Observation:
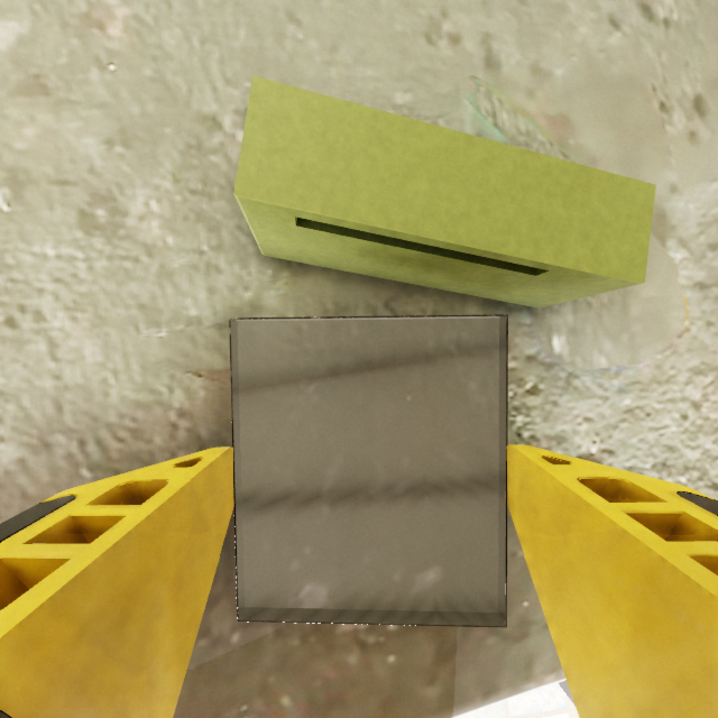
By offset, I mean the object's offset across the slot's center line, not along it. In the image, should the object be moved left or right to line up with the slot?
Right
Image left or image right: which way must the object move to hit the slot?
Image right
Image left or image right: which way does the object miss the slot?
Image left
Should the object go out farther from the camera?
Yes
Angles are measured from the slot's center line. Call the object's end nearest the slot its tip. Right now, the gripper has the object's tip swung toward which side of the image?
Left
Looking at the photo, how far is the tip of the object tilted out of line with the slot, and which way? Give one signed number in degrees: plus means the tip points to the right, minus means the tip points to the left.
-9°
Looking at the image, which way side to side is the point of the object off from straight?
Left
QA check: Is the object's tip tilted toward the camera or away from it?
The tip is tilted 4° toward the camera.
